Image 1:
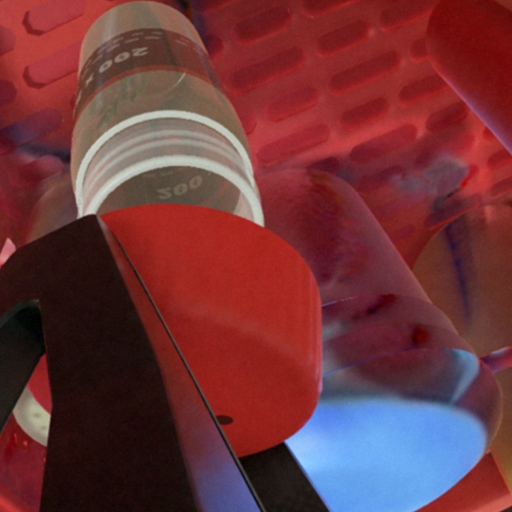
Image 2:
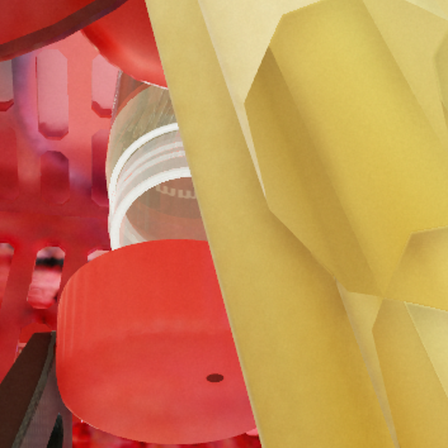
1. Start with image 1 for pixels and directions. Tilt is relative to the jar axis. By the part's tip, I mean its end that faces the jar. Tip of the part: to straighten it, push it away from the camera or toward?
Away

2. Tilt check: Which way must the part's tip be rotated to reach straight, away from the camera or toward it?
The tip must be rotated 5° away from the camera.

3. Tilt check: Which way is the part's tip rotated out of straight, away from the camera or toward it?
The tip is rotated 5° toward the camera.

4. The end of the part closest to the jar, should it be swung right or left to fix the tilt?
It should be swung left.

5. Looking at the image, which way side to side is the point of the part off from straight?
Right

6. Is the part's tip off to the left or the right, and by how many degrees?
The right, 13°

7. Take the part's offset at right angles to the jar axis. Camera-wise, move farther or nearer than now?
Farther

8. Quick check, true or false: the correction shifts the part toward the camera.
False

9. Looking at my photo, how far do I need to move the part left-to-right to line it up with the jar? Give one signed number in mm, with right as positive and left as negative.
+1 mm

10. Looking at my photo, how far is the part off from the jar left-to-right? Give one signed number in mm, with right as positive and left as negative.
-1 mm
